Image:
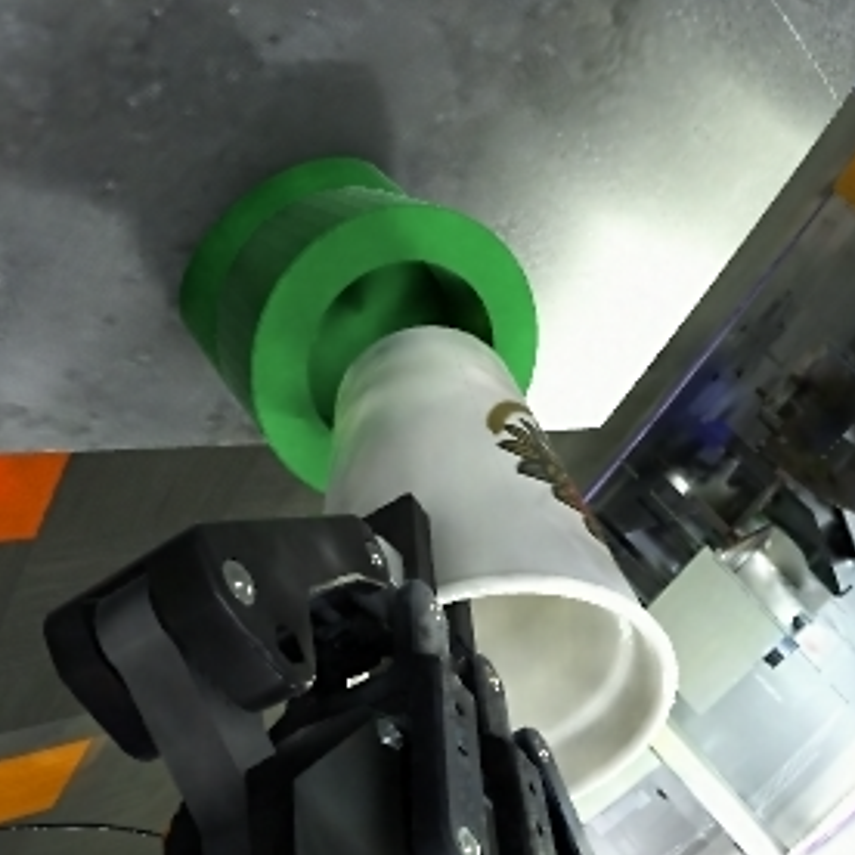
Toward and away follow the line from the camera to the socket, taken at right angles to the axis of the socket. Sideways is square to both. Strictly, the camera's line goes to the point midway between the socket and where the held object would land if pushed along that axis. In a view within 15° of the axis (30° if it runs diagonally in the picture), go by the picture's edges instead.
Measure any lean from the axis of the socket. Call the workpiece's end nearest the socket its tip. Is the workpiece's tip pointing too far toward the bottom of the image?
No

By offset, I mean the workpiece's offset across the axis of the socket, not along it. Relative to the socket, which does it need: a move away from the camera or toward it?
toward

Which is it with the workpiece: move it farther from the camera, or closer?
Move it closer to the camera, 10.9 mm.

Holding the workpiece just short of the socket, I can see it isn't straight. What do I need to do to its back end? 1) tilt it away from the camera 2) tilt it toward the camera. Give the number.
1

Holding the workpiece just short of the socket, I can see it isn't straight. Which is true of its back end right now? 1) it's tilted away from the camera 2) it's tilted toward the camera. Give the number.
2

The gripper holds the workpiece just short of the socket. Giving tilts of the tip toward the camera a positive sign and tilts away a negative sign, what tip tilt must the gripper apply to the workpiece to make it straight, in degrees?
+8°

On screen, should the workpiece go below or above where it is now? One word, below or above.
above

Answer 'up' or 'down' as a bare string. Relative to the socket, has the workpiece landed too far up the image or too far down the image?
down

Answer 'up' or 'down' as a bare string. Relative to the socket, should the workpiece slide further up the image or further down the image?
up
